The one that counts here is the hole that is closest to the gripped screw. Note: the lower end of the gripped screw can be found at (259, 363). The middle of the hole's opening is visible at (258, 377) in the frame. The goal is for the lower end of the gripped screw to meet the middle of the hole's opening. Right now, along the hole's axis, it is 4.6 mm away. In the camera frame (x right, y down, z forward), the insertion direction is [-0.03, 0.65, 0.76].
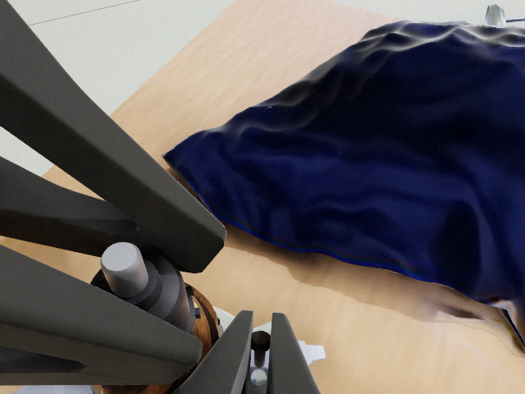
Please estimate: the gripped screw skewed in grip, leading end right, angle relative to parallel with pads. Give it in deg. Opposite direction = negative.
0
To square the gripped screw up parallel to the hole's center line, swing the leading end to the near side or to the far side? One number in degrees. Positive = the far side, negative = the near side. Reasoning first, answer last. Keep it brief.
If it were straight, the gripped screw would be seen about 19° from end-on
It's seen about 35° from end-on
Its top leans 35 - 19 = 16° to the far side, so its leading end points to the near side
Answer: 16
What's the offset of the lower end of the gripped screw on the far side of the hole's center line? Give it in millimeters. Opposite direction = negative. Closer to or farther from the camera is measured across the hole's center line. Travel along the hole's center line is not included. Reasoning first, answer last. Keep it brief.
Leading end at (259, 363), hole at (258, 377)
Gap along the axis ≈ 4.6 mm
Pushed straight in, it lands at (258, 369)
Its miss has a component of 7.5 px to the far side
Scale that way ≈ 4.03 px/mm
Offset = 7.5 / 4.03 = 1.9 mm
Answer: 1.9
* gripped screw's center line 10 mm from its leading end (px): (260, 337)
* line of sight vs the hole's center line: 18°
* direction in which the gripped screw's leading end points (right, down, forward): [-0.04, 0.83, 0.56]
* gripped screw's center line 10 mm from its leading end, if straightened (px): (260, 348)
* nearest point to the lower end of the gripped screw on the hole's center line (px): (259, 370)
